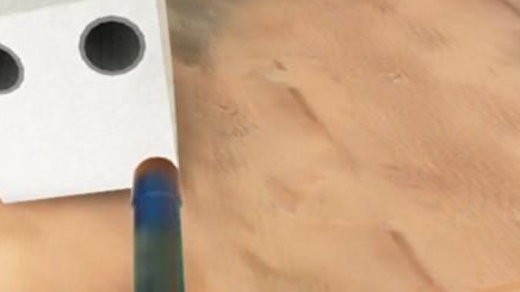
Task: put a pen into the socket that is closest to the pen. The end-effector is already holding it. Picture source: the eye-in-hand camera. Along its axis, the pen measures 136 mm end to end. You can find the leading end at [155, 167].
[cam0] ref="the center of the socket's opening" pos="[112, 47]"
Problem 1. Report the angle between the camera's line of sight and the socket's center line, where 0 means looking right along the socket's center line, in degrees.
35°
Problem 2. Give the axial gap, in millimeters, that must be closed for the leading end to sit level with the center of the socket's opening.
31.4 mm
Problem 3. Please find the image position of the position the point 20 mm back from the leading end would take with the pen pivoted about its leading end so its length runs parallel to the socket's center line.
[159, 263]
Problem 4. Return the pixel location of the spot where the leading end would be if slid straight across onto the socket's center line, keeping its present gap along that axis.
[108, 160]
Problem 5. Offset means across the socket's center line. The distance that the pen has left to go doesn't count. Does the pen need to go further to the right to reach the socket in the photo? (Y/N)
N
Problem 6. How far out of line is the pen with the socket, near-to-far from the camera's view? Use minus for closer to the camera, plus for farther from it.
+2.1 mm
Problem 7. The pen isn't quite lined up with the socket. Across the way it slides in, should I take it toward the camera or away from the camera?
toward
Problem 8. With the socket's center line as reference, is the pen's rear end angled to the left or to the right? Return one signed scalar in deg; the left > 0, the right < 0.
0
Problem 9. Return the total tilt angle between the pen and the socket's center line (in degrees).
0°
